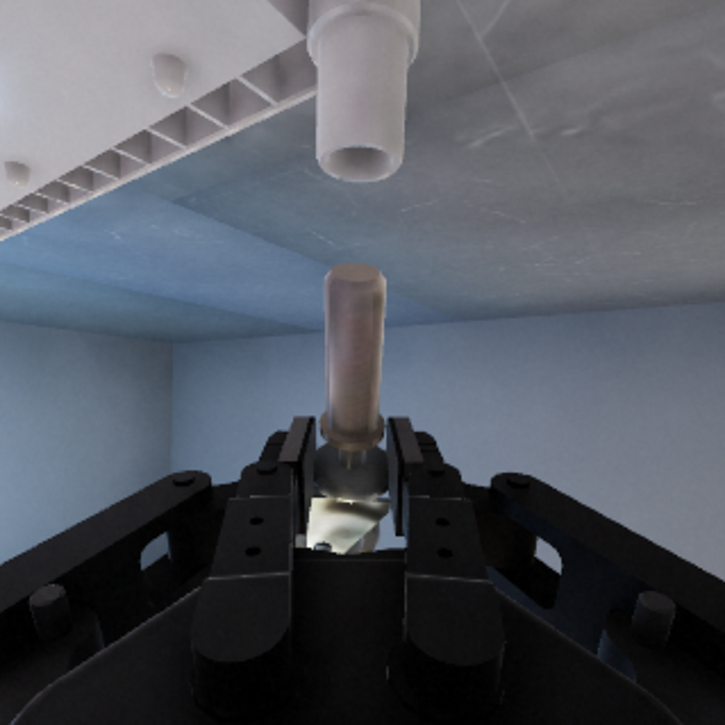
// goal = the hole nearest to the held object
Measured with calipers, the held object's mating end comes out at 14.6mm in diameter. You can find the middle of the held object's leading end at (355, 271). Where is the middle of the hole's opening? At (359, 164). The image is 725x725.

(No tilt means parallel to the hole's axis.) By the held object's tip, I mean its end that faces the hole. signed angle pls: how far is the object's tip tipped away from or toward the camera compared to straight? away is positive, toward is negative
-37°
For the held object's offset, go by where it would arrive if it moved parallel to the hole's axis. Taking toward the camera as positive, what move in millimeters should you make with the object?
-3 mm
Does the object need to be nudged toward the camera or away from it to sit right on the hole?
Away from it
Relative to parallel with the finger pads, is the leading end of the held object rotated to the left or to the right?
Right
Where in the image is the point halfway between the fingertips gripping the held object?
(351, 452)
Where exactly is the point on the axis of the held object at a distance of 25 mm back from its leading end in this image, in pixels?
(352, 363)
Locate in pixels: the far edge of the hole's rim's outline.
(359, 179)
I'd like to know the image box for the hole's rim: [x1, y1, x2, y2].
[327, 147, 392, 179]
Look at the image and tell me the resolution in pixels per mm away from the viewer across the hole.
2.1
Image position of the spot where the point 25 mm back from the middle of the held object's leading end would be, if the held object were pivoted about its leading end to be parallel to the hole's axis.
(352, 380)
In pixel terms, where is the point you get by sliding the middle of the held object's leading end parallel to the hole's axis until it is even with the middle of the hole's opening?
(358, 158)
